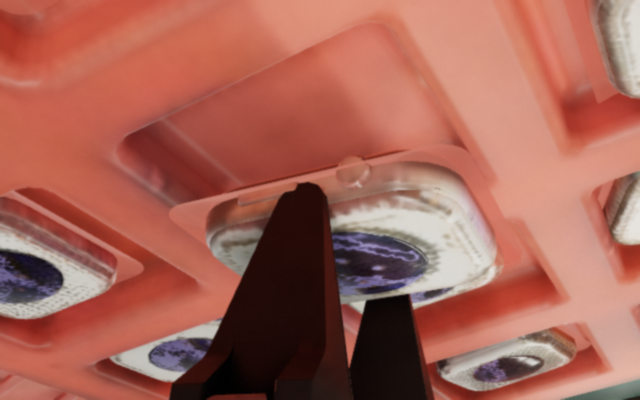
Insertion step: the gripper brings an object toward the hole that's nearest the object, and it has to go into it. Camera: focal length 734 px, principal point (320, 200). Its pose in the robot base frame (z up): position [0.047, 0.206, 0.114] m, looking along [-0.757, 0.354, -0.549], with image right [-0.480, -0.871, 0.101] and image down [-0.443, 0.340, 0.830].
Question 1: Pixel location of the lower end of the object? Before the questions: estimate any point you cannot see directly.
(352, 215)
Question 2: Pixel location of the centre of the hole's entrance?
(314, 167)
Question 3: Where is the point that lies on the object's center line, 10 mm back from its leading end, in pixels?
(353, 266)
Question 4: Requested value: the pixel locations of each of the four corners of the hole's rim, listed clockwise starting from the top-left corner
(98, 148), (386, 10), (498, 184), (268, 267)
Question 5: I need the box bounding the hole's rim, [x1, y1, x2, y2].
[98, 10, 498, 267]
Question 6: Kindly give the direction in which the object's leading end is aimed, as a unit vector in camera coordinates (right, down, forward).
[0.02, -0.87, 0.49]
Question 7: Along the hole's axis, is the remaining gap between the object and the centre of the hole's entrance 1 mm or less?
no
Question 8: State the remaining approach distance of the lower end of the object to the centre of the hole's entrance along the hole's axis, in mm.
15.9 mm
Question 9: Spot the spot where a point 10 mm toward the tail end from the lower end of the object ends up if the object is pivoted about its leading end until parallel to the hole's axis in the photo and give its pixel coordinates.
(360, 264)
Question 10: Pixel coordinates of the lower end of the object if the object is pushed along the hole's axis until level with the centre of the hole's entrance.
(342, 146)
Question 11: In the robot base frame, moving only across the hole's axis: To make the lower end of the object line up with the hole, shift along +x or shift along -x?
-x
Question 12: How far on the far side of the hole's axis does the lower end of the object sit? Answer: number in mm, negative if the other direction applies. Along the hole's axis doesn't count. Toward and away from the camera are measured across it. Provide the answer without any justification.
-5.7
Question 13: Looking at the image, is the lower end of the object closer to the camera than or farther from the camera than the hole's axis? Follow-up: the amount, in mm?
closer, 5.7 mm
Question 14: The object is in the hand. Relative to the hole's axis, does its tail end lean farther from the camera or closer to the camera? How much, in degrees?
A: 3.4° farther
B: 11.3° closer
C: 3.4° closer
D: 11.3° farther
A
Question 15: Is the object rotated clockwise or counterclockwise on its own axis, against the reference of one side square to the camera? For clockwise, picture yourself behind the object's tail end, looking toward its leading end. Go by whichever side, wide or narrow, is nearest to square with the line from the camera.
counterclockwise
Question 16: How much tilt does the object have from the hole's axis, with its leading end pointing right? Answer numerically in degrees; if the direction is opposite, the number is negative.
7.0
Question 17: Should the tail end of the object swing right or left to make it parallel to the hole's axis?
right
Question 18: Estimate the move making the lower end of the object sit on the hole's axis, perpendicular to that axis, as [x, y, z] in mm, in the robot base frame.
[-2.8, 7.7, 0.0]
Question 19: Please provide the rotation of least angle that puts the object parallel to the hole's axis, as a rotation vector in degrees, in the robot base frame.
[8, 0, 0]
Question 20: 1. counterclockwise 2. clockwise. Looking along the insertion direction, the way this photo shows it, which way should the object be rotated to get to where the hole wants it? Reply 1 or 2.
1
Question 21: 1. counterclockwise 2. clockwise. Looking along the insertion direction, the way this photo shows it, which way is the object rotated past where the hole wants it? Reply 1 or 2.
2
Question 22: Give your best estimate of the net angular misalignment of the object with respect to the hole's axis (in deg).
7.8°
